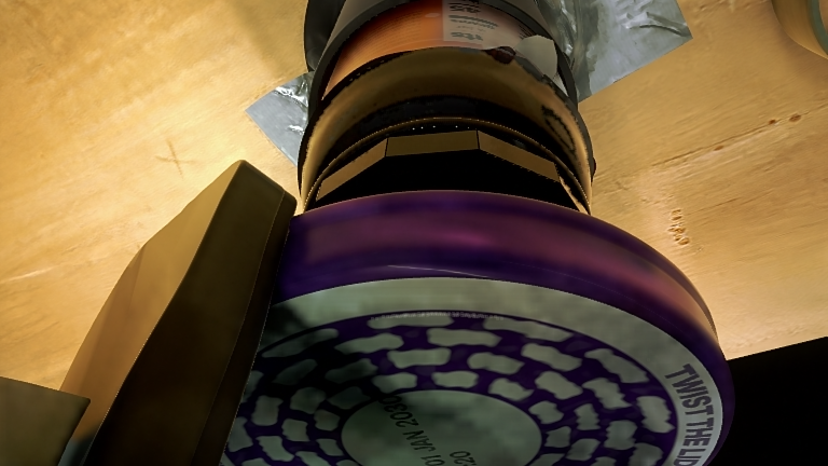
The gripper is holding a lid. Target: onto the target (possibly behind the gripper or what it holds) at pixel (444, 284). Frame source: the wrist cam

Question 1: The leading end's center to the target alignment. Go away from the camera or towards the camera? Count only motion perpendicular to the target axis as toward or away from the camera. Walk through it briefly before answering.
Leading end at (440, 388), target at (444, 284)
Gap along the axis ≈ 35.7 mm
Pushed straight on, it lands at (440, 226)
Its miss has a component of 57.9 px towards the camera
Scale that way ≈ 4.05 px/mm
Offset = 57.9 / 4.05 = 14.3 mm
So: away

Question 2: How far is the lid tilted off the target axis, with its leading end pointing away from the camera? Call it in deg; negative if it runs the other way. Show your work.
If it were straight, the lid would be seen about 53° from end-on
It's seen about 59° from end-on
Its back end leans 59 - 53 = 6° away from the camera, so its leading end points towards the camera
So: -6
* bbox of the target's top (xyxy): [293, 149, 599, 379]
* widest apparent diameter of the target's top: 306 px
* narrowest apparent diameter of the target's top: 228 px
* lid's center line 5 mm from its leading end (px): (440, 424)
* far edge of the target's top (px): (445, 380)
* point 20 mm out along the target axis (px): (445, 364)
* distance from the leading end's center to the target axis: 14.3 mm
